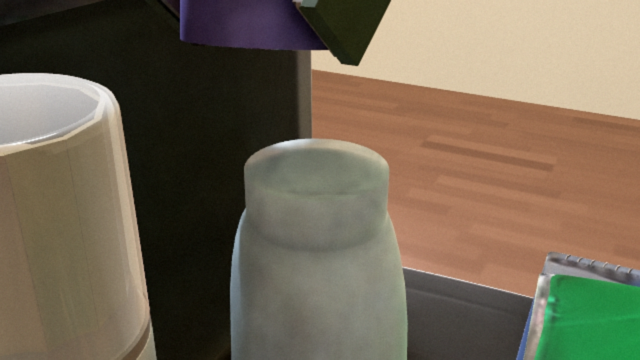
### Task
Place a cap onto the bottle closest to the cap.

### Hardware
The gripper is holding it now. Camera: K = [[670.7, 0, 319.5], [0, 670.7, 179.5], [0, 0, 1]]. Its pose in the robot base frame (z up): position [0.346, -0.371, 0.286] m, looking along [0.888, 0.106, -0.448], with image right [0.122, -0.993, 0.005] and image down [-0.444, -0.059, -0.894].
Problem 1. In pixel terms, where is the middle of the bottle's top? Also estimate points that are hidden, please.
(316, 166)
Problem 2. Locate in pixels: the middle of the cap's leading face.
(262, 43)
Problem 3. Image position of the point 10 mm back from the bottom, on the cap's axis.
(264, 3)
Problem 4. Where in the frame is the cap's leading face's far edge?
(264, 39)
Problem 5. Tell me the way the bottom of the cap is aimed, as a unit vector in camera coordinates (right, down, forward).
[-0.05, 0.97, 0.25]
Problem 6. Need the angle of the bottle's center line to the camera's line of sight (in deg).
65°
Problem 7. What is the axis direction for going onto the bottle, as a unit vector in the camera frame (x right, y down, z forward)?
[-0.01, 0.89, 0.45]
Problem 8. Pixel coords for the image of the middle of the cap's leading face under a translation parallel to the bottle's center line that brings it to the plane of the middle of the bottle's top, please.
(266, 145)
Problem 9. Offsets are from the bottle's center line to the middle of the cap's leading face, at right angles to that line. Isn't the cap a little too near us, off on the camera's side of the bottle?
No
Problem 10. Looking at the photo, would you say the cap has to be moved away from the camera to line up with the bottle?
No
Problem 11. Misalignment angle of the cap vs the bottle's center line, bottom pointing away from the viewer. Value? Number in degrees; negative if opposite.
-12
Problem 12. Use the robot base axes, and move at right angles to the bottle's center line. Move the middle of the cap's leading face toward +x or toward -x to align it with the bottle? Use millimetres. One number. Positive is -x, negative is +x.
12
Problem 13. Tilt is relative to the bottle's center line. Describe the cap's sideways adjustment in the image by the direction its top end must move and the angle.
Left, 3°
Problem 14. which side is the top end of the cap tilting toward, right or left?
right
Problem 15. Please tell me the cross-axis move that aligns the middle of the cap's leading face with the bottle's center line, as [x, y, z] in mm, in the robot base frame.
[-11.6, -15.6, 0.0]
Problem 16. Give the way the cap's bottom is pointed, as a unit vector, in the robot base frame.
[-0.21, 0.02, -0.98]
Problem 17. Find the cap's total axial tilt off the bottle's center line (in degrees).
12°
